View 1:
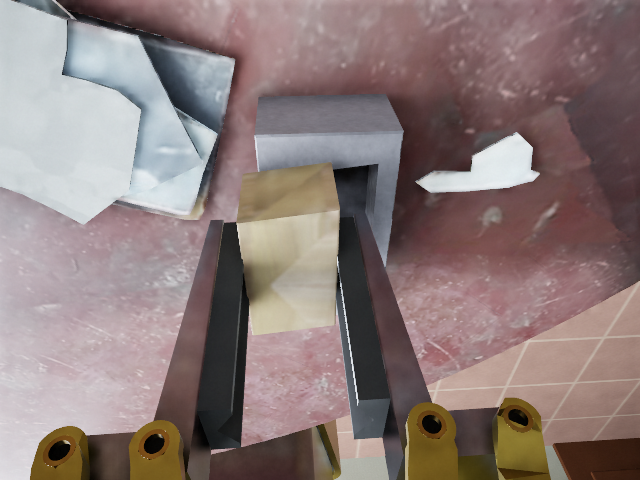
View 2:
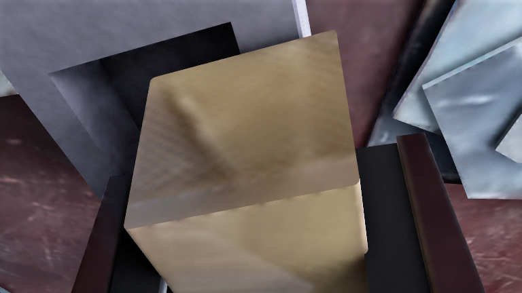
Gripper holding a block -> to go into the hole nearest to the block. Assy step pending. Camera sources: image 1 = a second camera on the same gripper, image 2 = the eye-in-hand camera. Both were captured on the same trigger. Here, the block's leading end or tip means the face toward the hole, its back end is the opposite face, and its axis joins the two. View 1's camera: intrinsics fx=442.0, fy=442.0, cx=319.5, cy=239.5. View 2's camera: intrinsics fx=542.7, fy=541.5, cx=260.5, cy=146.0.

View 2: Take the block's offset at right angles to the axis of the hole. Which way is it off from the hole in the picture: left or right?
Right

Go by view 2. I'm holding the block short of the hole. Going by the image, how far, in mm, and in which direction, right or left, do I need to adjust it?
16 mm, left

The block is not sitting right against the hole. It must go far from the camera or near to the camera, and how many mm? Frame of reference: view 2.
Far from the camera, by 2 mm.

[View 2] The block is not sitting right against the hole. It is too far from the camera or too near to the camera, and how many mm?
Too near to the camera, by 2 mm.

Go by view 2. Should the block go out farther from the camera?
Yes
